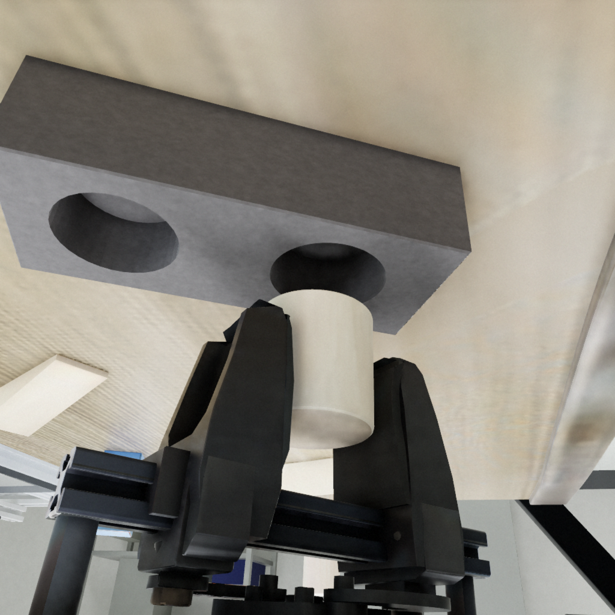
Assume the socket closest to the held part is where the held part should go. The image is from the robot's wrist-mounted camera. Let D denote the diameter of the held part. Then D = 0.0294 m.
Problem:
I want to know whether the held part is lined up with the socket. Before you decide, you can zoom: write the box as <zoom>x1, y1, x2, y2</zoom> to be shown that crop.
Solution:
<zoom>230, 110, 580, 460</zoom>
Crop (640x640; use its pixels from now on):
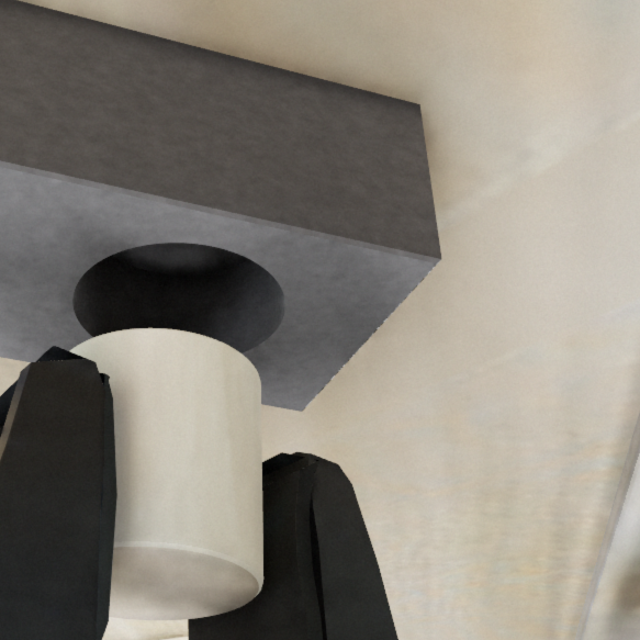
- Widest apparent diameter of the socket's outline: 212 px
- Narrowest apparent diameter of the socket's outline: 120 px
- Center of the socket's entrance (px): (178, 308)
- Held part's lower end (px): (157, 383)
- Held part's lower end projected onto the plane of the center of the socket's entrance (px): (161, 302)
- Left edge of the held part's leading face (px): (55, 378)
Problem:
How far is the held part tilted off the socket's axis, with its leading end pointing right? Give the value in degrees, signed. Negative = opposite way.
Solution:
0
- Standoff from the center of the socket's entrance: 0.0140 m
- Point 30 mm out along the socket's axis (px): (172, 492)
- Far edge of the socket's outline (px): (175, 363)
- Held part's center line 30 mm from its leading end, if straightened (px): (148, 588)
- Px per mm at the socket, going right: 6.6
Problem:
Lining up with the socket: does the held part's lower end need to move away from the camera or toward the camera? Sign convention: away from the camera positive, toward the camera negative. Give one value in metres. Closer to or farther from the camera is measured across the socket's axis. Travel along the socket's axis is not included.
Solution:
0.0016
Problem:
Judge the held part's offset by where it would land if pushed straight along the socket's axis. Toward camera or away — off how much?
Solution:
1.6 mm toward the camera.
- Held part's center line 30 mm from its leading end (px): (147, 588)
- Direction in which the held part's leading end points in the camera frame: [0.05, -0.85, 0.52]
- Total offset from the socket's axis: 0.0031 m
